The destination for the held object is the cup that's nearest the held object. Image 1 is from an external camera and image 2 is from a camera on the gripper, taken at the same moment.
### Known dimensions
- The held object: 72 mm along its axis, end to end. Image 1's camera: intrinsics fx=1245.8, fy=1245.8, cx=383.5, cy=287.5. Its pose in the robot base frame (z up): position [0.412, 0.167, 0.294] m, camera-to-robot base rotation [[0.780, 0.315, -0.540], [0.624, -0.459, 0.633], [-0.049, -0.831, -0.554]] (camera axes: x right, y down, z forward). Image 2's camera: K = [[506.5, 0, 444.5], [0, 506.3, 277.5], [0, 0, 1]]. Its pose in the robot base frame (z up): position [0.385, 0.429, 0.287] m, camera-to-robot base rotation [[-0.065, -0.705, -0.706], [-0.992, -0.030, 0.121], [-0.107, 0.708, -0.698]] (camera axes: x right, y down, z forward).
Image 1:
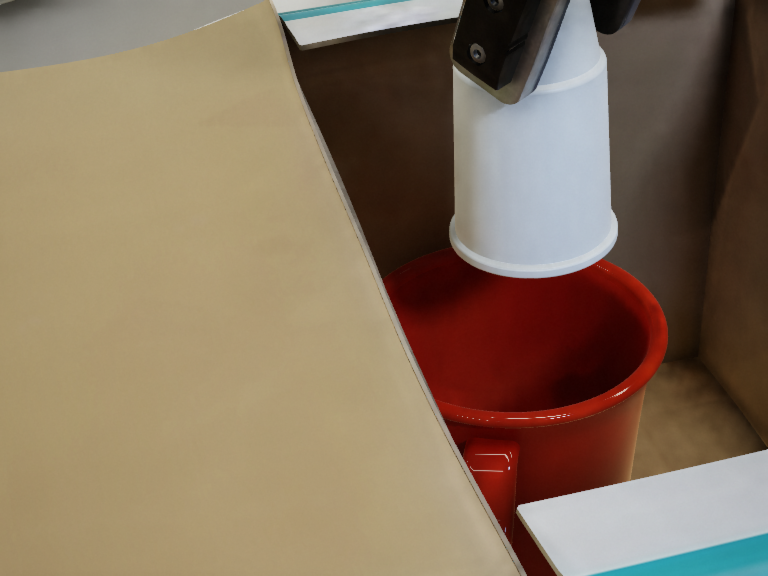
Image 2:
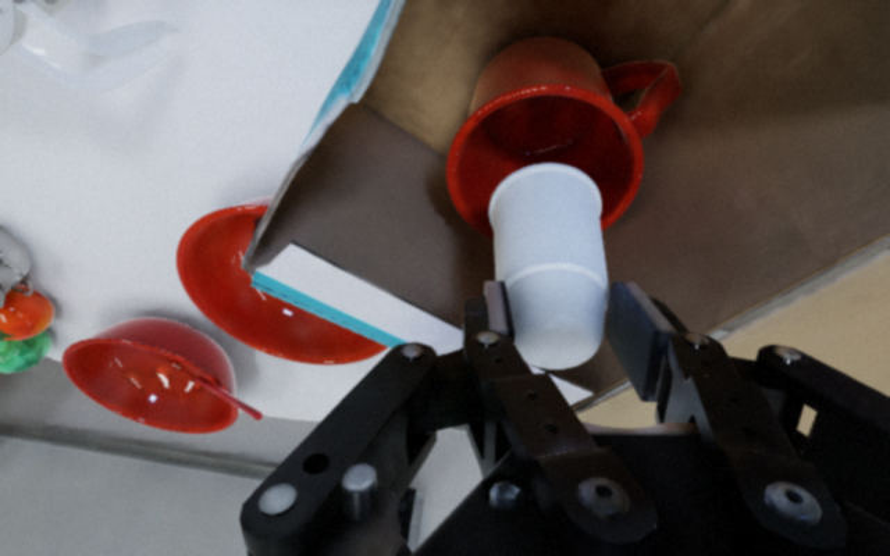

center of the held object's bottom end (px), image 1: [532, 236]
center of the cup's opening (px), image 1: [509, 320]
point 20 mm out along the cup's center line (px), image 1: [509, 262]
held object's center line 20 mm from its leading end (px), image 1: [531, 171]
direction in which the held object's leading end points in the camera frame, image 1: [0.08, 0.83, 0.56]
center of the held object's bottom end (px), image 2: [544, 207]
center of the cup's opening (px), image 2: [541, 179]
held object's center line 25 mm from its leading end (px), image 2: [547, 249]
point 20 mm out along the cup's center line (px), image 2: [543, 205]
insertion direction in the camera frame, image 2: [0.11, -0.71, 0.70]
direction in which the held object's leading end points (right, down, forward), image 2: [0.08, -0.73, 0.68]
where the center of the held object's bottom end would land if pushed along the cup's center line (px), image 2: [542, 166]
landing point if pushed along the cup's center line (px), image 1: [531, 327]
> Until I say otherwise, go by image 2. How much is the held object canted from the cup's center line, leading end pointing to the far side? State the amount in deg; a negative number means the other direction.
-2
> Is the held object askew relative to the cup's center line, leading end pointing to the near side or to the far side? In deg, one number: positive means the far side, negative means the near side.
-2
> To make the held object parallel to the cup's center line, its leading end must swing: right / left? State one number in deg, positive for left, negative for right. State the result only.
-1
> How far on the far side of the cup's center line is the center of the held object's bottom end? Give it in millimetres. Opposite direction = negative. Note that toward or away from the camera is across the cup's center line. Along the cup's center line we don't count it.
-7.2
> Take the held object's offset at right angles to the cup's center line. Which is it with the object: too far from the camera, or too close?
Too close to the camera, 7.2 mm.
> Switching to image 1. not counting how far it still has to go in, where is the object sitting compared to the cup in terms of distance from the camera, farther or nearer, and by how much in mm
nearer, 3.6 mm
